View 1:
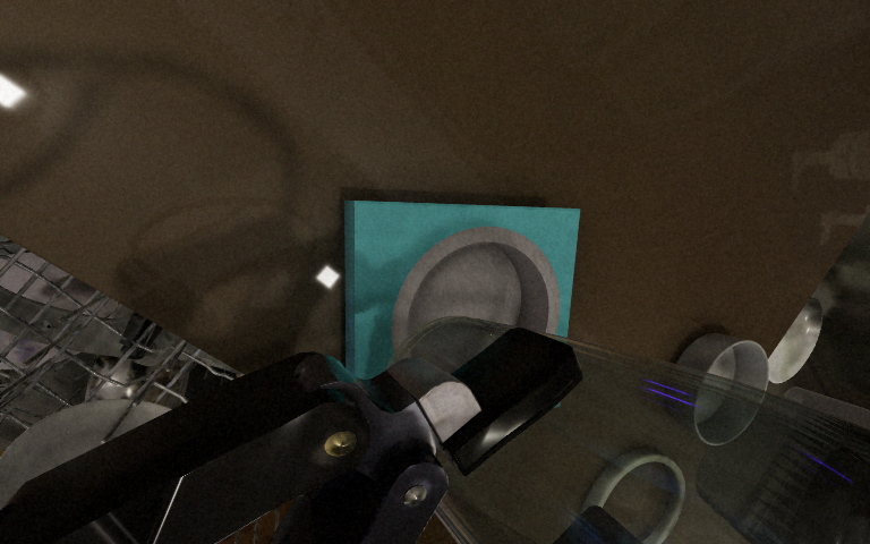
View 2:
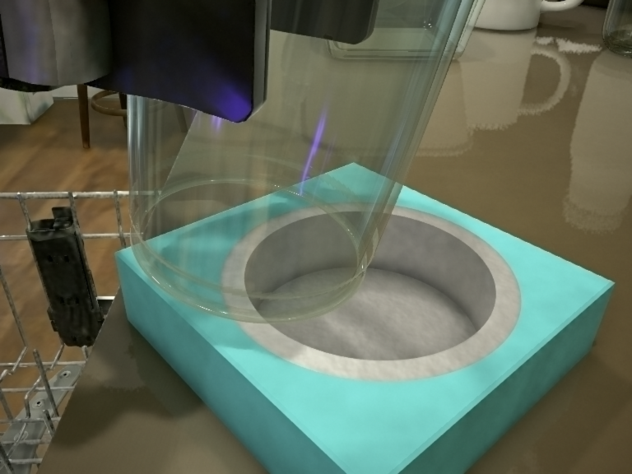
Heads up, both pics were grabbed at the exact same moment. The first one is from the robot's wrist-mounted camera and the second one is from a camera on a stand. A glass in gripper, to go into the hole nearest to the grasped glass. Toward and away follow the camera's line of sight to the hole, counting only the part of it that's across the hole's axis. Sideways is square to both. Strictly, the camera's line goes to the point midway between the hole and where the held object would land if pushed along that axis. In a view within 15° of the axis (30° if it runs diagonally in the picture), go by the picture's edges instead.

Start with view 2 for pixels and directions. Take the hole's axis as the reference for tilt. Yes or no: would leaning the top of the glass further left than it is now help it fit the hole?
yes

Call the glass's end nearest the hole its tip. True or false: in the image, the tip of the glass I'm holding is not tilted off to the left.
False

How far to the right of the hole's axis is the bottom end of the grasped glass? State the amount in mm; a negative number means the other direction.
-32.9

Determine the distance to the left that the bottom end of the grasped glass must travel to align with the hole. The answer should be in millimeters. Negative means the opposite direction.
-32.9

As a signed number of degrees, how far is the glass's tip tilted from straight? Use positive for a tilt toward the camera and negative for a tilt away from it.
-3°
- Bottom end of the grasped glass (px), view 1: (447, 392)
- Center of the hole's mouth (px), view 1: (483, 321)
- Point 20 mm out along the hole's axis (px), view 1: (507, 336)
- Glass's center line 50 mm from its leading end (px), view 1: (538, 448)
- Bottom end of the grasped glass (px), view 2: (252, 242)
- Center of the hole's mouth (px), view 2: (368, 272)
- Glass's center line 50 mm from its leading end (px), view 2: (286, 66)
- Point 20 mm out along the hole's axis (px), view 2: (373, 211)
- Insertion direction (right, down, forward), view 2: [-0.02, 0.85, 0.53]
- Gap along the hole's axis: 10.6 mm
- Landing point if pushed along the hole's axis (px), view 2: (253, 273)
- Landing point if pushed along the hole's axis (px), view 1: (438, 380)

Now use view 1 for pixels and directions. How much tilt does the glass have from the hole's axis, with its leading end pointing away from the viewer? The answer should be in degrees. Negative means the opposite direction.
-3
